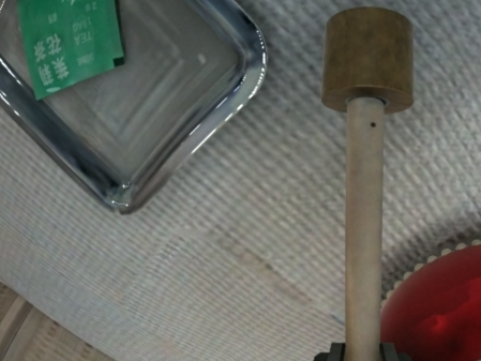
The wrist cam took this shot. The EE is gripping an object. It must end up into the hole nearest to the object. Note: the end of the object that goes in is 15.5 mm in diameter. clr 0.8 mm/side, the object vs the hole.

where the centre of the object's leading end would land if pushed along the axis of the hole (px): (365, 96)
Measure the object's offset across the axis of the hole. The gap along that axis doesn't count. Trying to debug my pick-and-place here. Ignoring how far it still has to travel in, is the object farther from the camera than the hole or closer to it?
Closer
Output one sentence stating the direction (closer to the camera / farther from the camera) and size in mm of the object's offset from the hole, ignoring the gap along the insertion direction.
The object is 8.2 mm closer to the camera.
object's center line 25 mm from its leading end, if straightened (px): (364, 156)
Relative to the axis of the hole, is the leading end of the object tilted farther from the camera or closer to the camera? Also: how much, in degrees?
0.3° farther
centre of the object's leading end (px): (365, 101)
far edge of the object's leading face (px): (365, 106)
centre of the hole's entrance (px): (367, 102)
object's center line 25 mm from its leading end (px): (364, 156)
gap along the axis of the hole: 2.2 mm
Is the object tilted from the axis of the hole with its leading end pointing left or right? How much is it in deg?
0.6° left
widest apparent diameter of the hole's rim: 38 px
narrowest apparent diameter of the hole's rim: 12 px
